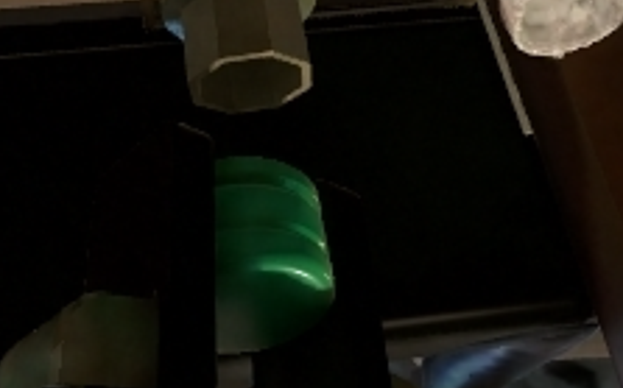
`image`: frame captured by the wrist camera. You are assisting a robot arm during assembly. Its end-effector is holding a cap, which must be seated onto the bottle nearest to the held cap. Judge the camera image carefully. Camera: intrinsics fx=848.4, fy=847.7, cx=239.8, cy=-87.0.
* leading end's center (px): (235, 207)
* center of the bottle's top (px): (250, 84)
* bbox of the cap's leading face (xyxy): [151, 154, 317, 253]
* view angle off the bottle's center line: 63°
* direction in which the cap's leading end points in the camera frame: [-0.10, -0.61, 0.79]

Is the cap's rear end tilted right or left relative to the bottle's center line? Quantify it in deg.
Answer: 0°

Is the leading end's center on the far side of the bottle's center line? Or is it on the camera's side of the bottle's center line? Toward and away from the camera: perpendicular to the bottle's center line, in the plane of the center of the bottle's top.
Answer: far side

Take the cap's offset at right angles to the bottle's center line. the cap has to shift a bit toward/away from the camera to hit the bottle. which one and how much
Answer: toward, 8.3 mm

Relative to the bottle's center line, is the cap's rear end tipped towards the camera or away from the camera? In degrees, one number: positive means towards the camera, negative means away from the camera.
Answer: 14

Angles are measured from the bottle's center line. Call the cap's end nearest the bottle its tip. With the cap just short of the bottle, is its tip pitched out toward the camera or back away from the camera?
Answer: Back away from the camera
